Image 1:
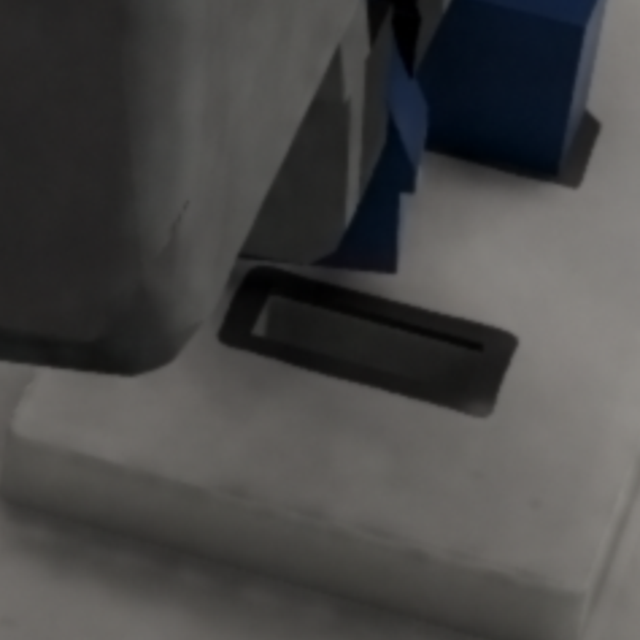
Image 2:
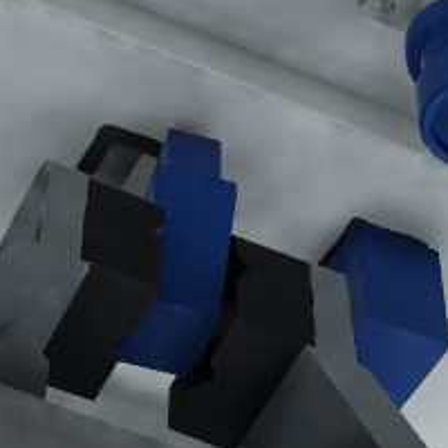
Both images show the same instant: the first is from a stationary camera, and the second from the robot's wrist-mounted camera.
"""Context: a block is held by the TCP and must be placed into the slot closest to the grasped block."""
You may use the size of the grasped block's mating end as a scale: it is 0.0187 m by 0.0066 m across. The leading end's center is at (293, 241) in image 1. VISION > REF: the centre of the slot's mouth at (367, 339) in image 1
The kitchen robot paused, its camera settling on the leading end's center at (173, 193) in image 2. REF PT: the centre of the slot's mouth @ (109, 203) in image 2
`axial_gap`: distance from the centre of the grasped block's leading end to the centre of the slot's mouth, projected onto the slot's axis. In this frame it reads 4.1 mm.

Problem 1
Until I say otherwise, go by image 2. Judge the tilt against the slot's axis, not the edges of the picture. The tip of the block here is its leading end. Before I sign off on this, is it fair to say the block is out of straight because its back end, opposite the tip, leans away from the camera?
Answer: No
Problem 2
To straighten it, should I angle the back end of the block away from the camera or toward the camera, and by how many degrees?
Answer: Away from the camera, 5.6 degrees
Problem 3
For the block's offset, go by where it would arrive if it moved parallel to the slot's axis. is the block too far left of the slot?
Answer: no
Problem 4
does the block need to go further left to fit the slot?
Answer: yes
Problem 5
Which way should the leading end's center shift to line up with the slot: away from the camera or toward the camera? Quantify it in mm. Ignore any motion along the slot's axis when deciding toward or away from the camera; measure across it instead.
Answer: 6 mm away
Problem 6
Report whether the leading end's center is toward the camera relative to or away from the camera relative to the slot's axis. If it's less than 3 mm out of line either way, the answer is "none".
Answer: toward
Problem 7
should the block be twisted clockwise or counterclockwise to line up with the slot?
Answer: clockwise
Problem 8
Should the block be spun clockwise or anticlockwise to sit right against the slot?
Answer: clockwise
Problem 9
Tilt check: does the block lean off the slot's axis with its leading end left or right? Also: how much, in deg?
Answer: 0.5° left
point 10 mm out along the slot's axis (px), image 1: (383, 246)
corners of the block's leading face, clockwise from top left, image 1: (192, 207), (404, 228), (396, 274), (181, 253)
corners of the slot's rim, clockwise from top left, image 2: (113, 141), (167, 162), (104, 262), (52, 243)
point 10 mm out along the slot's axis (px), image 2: (102, 258)
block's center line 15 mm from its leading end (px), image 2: (169, 270)
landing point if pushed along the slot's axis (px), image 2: (174, 171)
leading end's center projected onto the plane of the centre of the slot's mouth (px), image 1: (287, 278)
